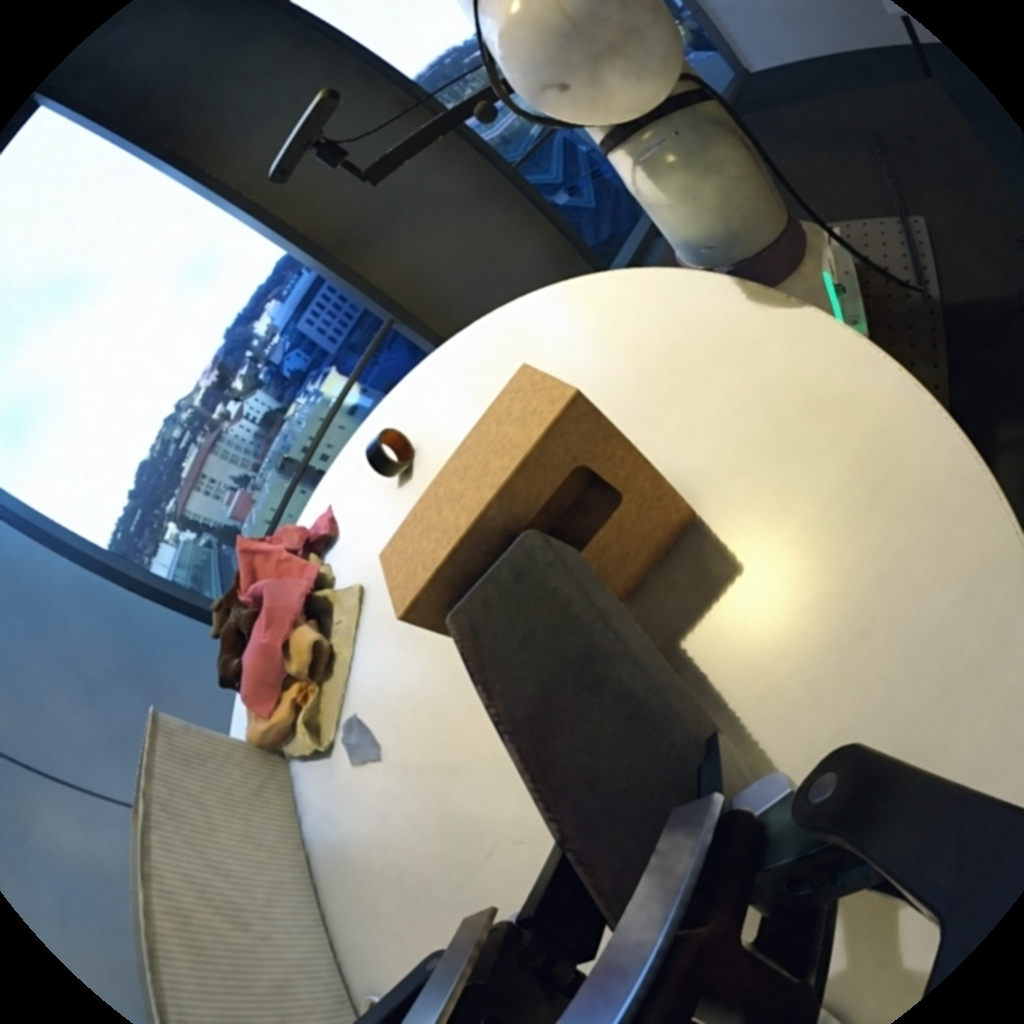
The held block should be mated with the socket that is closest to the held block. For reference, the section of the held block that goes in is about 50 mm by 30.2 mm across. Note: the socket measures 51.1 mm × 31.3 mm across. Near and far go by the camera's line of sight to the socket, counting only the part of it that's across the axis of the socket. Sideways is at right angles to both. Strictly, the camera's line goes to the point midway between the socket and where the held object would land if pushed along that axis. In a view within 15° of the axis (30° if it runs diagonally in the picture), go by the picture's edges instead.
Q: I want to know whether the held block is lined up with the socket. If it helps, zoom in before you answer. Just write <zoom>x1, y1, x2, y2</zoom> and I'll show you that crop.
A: <zoom>210, 400, 710, 900</zoom>
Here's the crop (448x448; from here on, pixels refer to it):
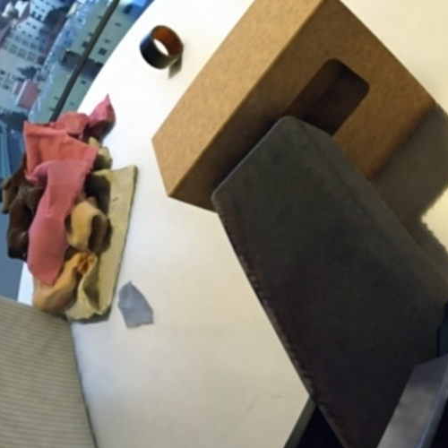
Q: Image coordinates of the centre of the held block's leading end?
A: [266, 163]
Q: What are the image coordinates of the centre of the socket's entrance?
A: [315, 118]
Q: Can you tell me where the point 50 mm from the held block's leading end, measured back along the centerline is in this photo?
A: [328, 262]
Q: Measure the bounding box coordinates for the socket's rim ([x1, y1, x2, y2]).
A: [251, 51, 373, 174]
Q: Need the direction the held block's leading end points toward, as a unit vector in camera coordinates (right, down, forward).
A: [-0.42, -0.58, 0.70]
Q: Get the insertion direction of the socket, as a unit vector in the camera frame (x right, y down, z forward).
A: [-0.39, -0.48, 0.78]
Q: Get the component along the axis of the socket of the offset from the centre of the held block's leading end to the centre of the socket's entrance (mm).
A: 4.4 mm
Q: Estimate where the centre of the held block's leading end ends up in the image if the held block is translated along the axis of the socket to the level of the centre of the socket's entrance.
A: [262, 156]
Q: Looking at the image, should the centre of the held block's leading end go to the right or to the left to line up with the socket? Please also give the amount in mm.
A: right, 27.1 mm
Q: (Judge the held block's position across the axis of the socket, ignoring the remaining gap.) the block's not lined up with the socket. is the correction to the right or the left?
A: to the right
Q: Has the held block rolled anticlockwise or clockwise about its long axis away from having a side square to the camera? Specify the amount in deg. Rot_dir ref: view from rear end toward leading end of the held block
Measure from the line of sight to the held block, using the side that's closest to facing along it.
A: anticlockwise, 27°
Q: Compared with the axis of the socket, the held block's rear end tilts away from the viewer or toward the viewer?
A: away
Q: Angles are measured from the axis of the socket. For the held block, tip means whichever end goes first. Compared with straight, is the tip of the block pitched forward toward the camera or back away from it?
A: The tip is pitched forward toward the camera.
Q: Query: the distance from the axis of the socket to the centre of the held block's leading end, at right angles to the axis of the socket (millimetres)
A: 27.1 mm
